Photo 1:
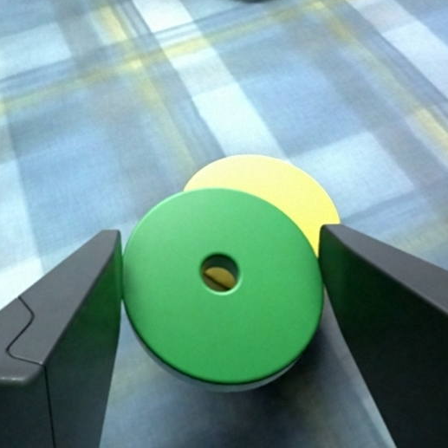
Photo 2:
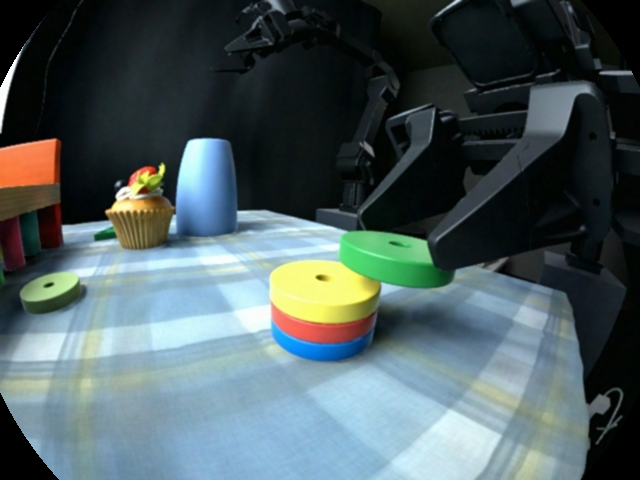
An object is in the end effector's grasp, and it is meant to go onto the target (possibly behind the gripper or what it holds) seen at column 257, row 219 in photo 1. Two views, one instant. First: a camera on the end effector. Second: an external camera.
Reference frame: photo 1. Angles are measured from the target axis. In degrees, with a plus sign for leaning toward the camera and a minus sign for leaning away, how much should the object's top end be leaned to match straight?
-3°

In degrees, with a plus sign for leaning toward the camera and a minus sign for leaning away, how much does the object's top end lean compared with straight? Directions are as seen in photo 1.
+3°

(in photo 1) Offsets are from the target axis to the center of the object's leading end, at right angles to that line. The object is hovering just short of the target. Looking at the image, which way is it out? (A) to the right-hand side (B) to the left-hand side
B

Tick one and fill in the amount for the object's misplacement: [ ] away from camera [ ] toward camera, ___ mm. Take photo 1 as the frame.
Toward camera, 25.0 mm

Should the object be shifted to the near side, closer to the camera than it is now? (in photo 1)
No

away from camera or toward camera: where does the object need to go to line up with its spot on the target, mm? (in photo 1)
away from camera, 25.0 mm
